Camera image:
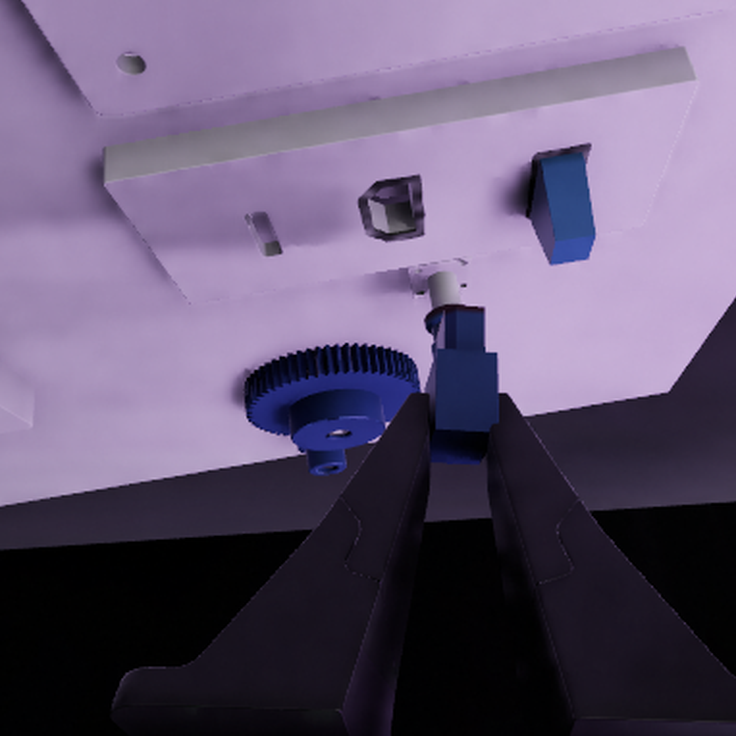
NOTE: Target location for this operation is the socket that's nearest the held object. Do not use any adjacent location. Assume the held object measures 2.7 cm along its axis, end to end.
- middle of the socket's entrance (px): [392, 212]
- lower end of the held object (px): [459, 324]
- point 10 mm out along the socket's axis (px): [399, 250]
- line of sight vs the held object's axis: 63 deg
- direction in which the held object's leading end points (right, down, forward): [0.03, -0.93, 0.37]
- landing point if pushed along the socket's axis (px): [434, 204]
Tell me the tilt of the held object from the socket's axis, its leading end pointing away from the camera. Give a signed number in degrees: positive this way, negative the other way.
1
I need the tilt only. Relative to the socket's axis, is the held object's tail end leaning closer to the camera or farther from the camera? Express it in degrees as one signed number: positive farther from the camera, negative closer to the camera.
-1
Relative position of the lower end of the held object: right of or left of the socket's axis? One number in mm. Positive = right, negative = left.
9
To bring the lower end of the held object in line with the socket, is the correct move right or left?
left
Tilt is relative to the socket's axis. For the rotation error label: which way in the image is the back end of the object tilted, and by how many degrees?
Left, 10°
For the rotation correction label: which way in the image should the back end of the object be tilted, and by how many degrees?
Right, 10°
